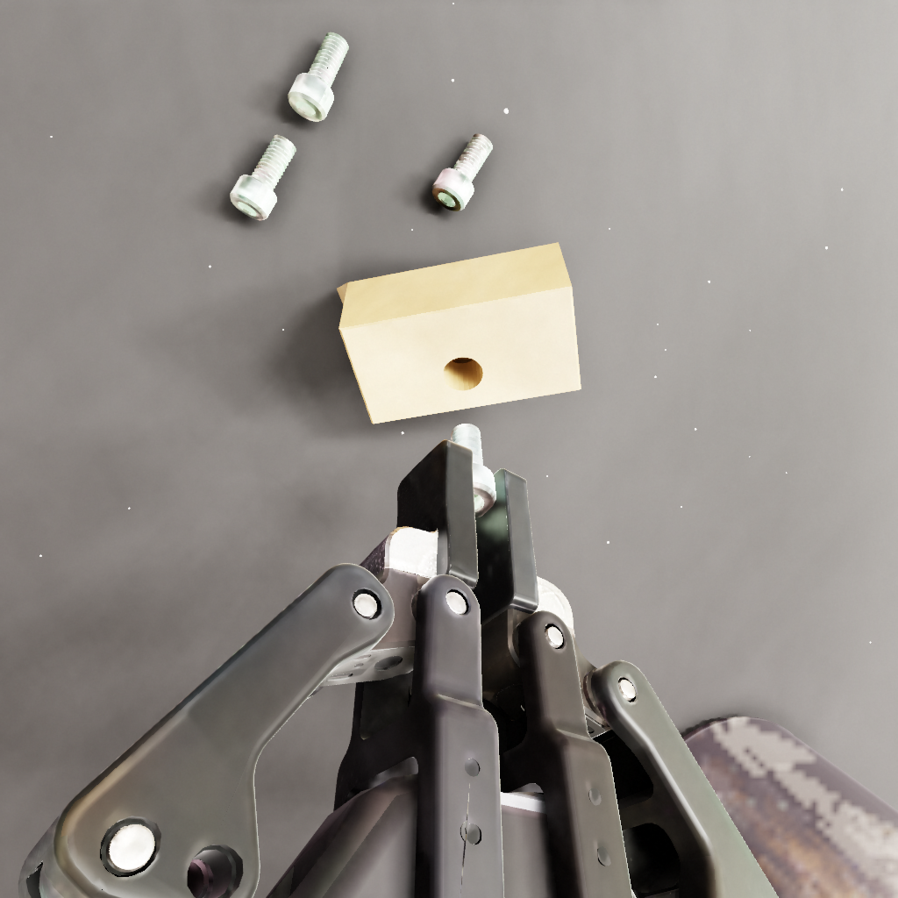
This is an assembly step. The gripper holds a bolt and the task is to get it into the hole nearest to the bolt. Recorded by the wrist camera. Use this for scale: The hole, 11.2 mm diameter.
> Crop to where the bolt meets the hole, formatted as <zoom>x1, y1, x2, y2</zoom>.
<zoom>400, 310, 540, 450</zoom>
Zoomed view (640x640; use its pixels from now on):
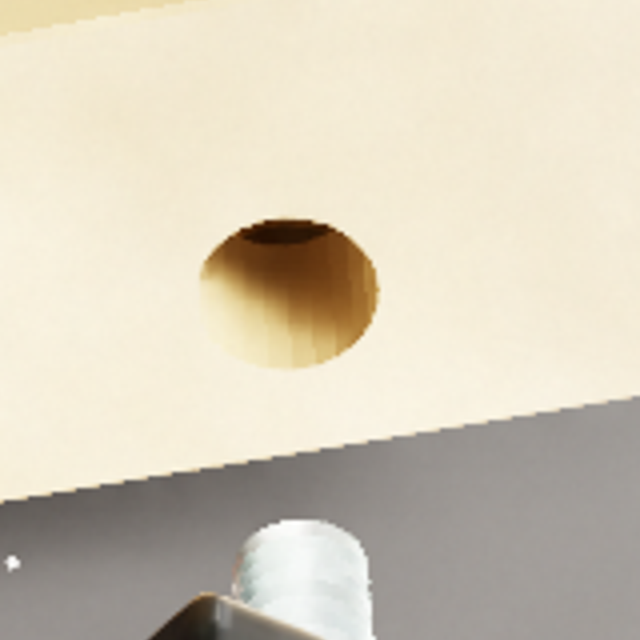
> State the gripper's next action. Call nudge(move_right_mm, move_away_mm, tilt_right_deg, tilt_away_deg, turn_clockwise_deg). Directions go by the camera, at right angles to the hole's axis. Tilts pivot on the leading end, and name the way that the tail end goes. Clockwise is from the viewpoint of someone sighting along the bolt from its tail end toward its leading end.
nudge(0.1, -3.5, -1, -2, 0)
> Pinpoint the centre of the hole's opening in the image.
(287, 295)
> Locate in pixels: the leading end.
(300, 571)
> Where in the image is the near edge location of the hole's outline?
(283, 217)
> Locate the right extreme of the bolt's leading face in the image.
(367, 567)
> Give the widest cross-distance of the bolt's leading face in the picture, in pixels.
135
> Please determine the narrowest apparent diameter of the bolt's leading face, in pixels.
100
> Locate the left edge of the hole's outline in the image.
(194, 300)
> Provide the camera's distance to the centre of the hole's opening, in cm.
19.4 cm
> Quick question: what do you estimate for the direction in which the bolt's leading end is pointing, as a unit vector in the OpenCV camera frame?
[-0.03, -0.68, 0.74]
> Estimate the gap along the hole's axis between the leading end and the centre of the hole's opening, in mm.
21.9
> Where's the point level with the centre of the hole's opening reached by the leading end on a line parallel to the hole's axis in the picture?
(288, 342)
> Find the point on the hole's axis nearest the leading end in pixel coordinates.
(298, 522)
